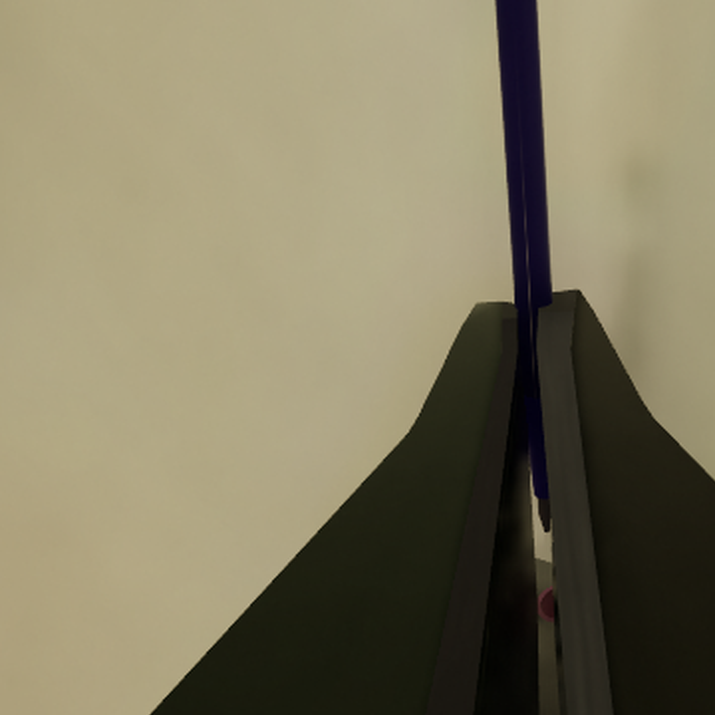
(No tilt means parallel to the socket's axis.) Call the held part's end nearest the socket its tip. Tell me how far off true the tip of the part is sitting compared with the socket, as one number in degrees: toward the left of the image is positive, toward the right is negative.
8.4°
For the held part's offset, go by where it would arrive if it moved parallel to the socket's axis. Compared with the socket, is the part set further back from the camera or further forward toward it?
Further back
